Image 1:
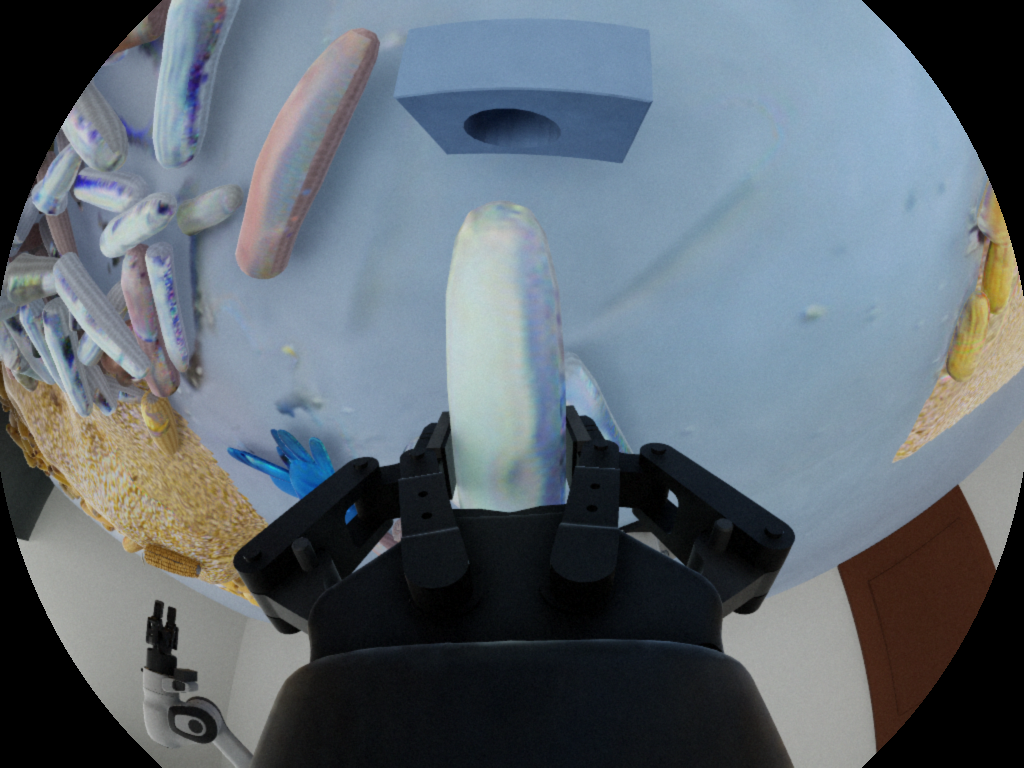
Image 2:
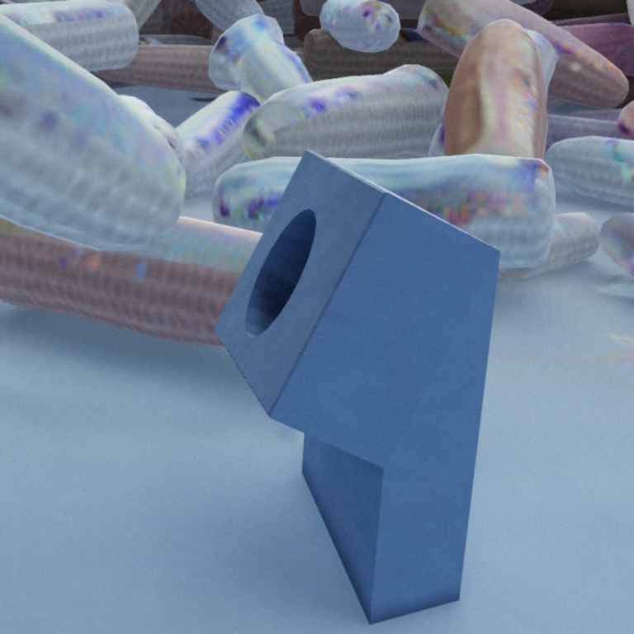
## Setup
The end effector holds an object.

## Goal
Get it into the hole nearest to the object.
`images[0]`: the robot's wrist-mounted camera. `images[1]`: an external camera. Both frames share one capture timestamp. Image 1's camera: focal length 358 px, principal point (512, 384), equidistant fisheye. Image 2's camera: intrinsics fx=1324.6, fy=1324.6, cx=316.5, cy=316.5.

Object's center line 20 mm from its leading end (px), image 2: (108, 180)
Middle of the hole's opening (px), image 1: (512, 130)
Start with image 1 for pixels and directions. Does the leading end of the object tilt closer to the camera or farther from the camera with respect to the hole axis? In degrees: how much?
6° farther
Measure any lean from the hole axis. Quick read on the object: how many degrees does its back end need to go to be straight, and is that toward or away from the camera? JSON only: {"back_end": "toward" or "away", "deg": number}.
{"back_end": "away", "deg": 6}
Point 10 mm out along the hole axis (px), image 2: (248, 257)
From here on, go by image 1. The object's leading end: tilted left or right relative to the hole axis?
Left
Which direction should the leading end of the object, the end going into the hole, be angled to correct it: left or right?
right
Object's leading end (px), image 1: (499, 205)
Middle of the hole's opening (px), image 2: (279, 272)
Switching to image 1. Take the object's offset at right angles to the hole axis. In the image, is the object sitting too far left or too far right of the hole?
Left
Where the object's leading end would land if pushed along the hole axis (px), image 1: (506, 129)
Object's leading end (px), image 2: (171, 216)
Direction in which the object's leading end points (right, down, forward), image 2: [0.77, 0.44, 0.45]
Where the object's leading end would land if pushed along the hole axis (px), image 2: (279, 268)
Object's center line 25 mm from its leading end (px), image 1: (502, 266)
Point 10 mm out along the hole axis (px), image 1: (510, 151)
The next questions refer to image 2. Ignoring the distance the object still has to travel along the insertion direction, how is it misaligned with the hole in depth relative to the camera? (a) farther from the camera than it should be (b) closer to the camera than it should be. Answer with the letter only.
a
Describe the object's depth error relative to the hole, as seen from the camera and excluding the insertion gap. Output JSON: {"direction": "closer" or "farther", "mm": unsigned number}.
{"direction": "farther", "mm": 2.0}
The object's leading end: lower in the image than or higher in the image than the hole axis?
Higher
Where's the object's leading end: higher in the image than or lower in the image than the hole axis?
Higher
